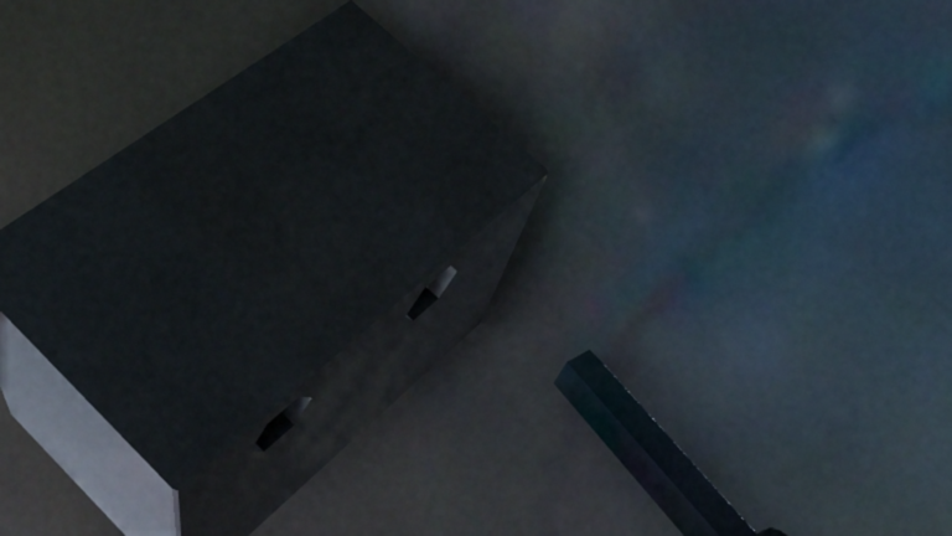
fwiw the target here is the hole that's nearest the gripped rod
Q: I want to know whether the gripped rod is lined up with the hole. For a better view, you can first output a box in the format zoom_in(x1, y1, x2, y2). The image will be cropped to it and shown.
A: zoom_in(320, 16, 840, 536)
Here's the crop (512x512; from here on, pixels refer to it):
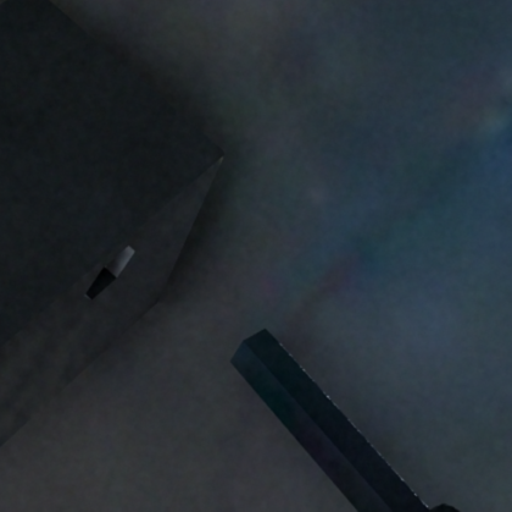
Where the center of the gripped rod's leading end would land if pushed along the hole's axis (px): (140, 247)
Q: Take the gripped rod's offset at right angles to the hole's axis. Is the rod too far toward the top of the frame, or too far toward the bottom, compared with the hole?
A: Too far toward the top
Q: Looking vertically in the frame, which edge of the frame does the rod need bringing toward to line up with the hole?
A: The bottom edge
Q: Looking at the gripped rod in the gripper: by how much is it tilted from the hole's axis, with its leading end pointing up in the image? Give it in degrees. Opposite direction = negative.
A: +6
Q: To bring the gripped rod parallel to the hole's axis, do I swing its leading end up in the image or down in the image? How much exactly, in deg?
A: 6° down
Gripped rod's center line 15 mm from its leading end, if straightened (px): (331, 421)
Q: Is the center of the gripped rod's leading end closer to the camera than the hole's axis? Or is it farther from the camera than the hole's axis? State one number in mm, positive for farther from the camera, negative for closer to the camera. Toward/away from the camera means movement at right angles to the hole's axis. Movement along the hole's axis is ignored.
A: +3.3
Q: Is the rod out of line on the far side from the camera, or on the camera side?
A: On the far side from the camera, 3.3 mm.
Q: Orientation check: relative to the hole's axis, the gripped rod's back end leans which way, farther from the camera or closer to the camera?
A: Closer
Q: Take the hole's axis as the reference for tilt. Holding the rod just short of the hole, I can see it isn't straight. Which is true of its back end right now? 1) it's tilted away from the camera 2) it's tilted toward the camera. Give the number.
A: 2
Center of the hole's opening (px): (110, 273)
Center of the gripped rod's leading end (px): (252, 348)
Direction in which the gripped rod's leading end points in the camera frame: [-0.56, -0.64, 0.53]
